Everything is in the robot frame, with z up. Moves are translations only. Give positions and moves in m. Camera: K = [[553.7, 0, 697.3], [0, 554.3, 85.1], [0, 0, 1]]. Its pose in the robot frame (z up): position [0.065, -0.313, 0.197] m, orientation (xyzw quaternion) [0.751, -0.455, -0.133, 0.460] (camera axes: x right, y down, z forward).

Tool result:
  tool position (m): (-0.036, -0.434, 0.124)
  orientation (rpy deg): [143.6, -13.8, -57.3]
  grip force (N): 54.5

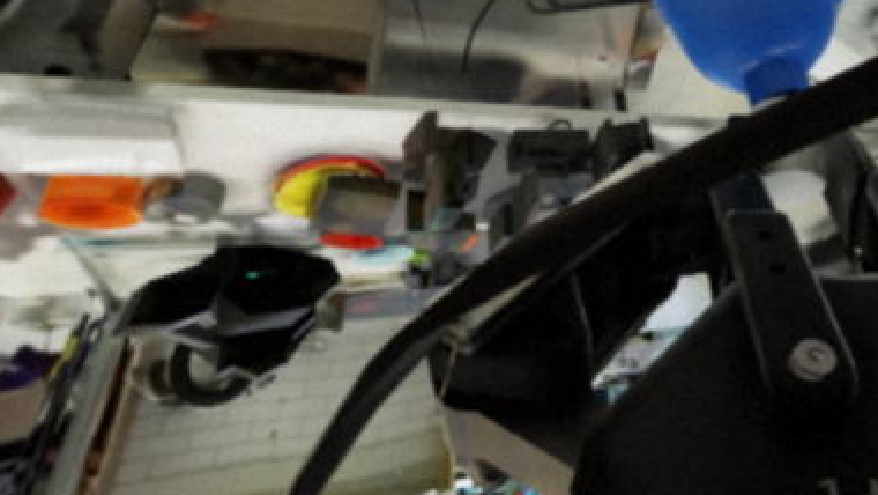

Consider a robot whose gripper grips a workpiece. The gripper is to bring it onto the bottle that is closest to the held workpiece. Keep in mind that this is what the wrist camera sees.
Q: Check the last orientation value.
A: [143.6, -13.8, -57.3]
